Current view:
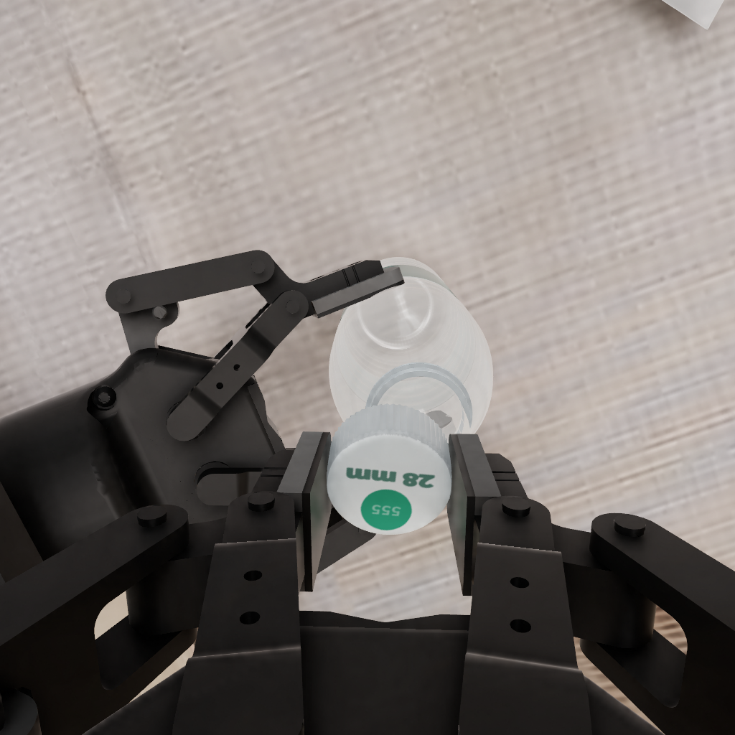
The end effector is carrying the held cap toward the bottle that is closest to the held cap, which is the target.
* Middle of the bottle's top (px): (422, 434)
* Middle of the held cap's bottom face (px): (389, 455)
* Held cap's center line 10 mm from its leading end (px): (389, 478)
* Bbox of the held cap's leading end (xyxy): [329, 403, 449, 504]
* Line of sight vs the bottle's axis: 20.1°
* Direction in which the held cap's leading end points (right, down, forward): [0.04, -0.43, 0.90]
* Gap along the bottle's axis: 0.0109 m
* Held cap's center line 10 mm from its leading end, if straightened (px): (390, 471)
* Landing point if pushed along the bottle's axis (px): (388, 440)

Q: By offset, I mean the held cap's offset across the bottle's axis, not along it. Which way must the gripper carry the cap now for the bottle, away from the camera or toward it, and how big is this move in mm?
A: Toward the camera, 0.7 mm.

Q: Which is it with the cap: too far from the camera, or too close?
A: Too far from the camera, 0.7 mm.

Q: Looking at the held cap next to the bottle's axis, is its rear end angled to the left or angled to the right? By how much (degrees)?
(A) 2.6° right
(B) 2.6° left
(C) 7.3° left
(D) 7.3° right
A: B

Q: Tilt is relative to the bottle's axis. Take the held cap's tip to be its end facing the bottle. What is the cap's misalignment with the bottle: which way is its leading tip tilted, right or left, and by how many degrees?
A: Right, 2.6 degrees

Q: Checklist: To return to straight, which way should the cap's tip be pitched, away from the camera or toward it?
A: The tip should be pitched 11.8° away from the camera.

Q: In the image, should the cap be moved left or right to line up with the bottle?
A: Right
